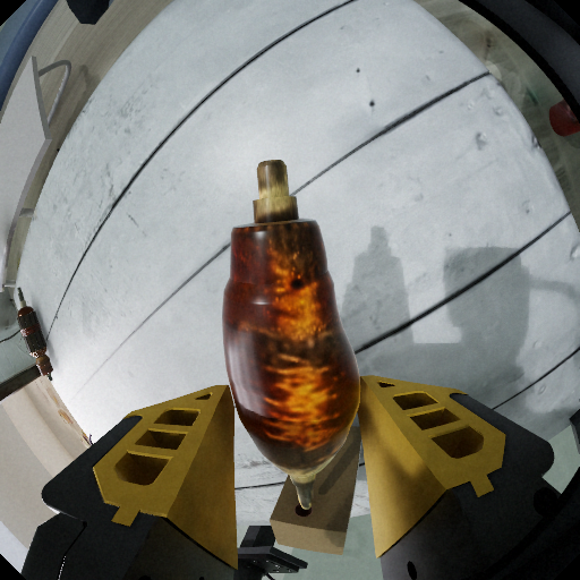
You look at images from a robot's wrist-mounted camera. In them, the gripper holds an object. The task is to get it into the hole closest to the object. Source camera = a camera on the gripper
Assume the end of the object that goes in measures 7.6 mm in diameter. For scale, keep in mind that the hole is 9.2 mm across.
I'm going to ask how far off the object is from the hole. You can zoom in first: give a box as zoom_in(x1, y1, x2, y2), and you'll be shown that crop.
zoom_in(230, 440, 350, 560)
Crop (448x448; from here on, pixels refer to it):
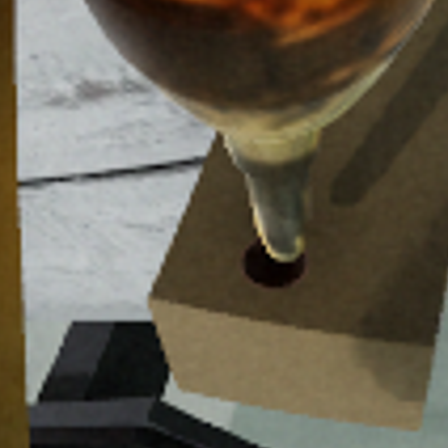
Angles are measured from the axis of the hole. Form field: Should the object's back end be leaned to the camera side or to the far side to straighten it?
The back end should be leaned 3° to the far side.
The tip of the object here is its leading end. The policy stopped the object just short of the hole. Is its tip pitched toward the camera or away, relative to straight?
Its tip is pitched away from the camera.
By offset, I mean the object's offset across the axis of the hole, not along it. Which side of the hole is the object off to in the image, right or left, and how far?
Right, 1.9 mm
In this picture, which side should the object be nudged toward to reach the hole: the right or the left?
It should be nudged toward the left.
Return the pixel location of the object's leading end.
(286, 246)
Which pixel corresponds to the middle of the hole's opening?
(274, 261)
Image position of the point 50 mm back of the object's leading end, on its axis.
(257, 47)
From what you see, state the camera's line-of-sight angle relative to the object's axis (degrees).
27°
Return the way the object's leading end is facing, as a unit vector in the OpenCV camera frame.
[0.10, 0.95, 0.30]
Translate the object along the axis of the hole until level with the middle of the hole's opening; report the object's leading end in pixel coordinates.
(287, 260)
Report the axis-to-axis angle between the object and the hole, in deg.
3°
